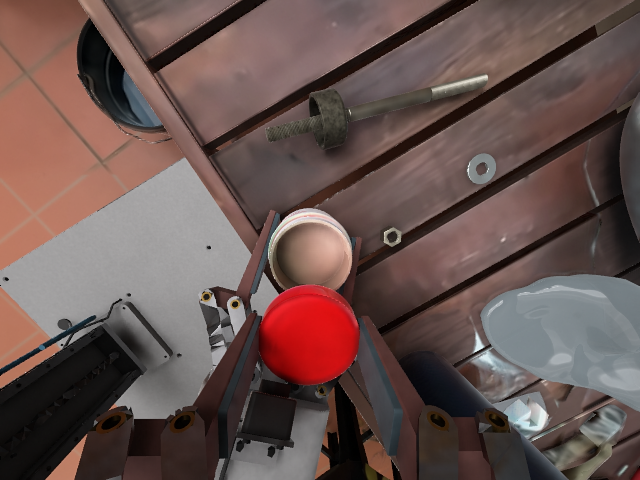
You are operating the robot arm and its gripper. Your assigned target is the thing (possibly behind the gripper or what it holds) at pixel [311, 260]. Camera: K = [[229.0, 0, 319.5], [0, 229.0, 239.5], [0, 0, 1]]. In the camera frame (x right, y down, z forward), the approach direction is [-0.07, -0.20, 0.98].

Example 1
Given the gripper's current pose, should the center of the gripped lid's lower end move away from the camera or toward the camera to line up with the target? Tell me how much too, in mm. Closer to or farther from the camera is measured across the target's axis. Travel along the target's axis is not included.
38.0 mm toward
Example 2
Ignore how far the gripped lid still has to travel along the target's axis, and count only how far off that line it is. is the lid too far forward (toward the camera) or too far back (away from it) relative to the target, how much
too far back, 38.0 mm
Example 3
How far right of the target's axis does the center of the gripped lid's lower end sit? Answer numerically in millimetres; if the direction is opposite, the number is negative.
-3.8
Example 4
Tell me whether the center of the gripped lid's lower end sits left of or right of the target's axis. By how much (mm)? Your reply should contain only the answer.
3.8 mm left
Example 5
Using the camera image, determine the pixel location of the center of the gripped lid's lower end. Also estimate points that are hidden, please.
[309, 328]
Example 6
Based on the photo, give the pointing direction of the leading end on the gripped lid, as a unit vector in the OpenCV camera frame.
[-0.06, -0.21, 0.98]
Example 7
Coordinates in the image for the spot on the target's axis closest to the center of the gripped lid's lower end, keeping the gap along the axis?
[312, 266]
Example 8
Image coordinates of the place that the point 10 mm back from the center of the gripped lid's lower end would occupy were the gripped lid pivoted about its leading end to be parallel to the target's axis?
[309, 338]
